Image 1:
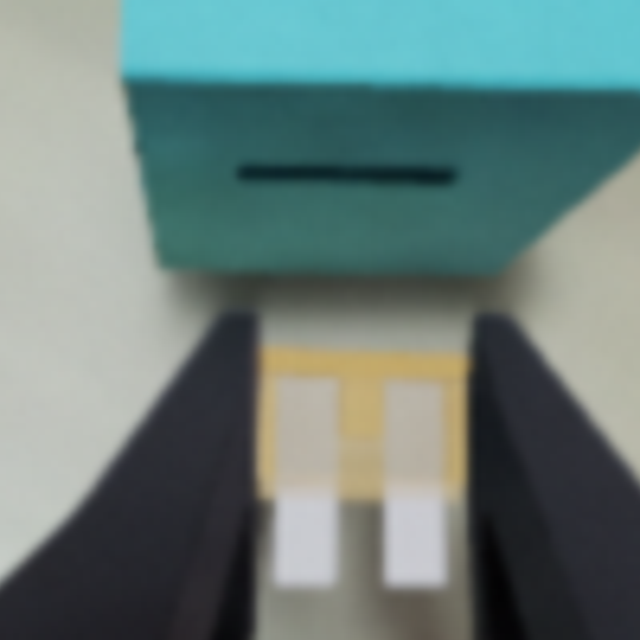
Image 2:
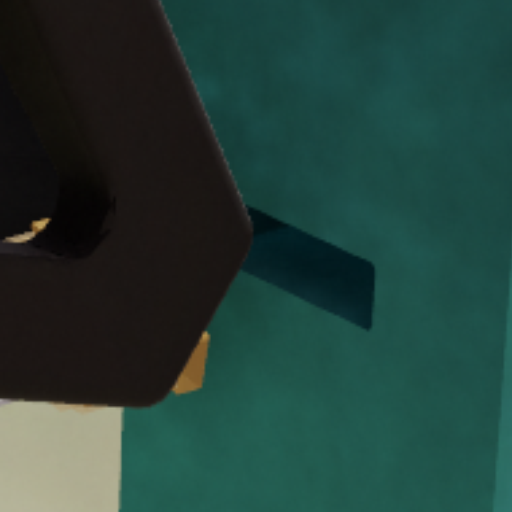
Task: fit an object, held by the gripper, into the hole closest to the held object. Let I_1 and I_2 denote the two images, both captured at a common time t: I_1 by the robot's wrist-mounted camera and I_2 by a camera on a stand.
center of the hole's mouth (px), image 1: [348, 174]
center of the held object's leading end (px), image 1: [360, 353]
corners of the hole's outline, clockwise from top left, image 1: [238, 165], [464, 169], [453, 183], [236, 179]
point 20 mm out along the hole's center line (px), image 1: [350, 412]
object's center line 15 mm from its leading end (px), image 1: [360, 545]
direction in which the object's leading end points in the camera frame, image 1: [0.01, -0.96, 0.29]
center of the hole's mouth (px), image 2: [284, 256]
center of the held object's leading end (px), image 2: [125, 300]
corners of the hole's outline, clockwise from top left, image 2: [200, 183], [375, 264], [371, 332], [197, 249]
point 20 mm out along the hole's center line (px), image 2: [65, 317]
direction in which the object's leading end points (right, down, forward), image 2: [0.85, -0.24, 0.47]
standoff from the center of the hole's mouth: 15.3 mm
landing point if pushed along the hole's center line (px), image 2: [292, 254]
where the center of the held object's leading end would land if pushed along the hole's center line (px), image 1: [359, 173]
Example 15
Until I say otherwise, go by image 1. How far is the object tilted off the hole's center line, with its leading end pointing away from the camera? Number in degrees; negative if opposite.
-0.8
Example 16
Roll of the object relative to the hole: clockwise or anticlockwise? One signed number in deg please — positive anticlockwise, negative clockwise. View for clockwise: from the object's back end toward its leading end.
-9.4
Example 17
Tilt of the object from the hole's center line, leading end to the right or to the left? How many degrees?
right, 0.7 degrees
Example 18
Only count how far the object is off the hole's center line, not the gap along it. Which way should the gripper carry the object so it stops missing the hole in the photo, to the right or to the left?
It should carry it to the left.
